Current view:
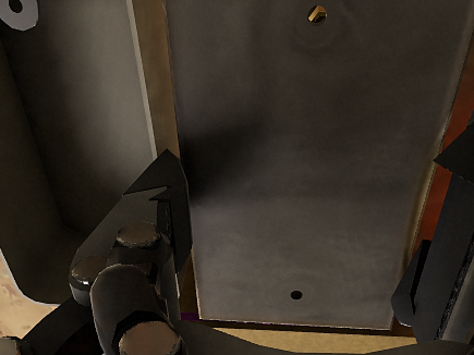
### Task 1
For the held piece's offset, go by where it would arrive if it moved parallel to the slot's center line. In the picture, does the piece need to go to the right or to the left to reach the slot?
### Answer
It needs to go to the left.

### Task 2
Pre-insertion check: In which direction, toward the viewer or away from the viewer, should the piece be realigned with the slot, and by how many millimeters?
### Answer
Away from the viewer, 2 mm

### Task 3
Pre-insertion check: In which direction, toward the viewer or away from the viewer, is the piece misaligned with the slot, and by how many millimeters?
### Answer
Toward the viewer, 2 mm
